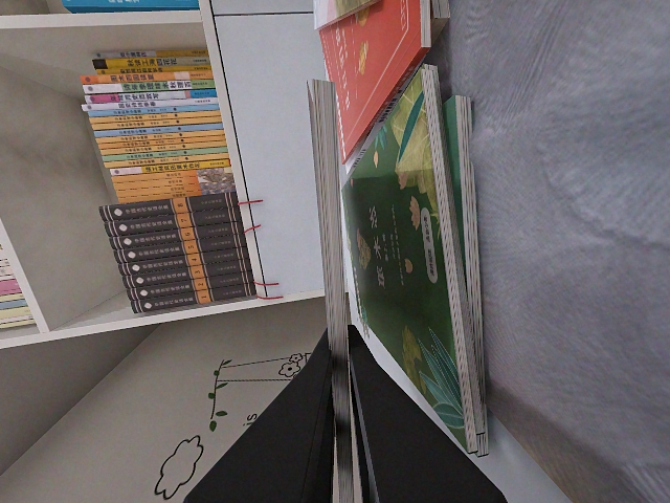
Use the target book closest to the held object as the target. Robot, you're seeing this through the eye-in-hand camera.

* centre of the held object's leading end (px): (343,267)
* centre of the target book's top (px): (372,255)
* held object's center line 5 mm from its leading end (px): (337,267)
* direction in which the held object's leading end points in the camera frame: [1.00, -0.05, -0.03]
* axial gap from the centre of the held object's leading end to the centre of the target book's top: 29.9 mm
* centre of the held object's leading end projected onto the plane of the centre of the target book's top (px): (379,262)
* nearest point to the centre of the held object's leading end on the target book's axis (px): (339,260)
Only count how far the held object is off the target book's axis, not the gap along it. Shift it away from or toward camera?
Away
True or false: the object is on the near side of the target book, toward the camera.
True
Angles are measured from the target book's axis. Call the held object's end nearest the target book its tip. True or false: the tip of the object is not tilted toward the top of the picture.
True
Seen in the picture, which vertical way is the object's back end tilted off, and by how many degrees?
Up, 6°
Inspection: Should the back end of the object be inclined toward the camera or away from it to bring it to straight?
The back end should be inclined 8° toward the camera.
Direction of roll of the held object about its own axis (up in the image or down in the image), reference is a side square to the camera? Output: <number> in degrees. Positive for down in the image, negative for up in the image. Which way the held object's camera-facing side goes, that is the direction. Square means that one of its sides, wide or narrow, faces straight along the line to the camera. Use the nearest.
14
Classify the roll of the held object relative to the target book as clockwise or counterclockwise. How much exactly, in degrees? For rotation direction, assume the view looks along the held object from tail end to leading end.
8 deg clockwise
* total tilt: 10 deg
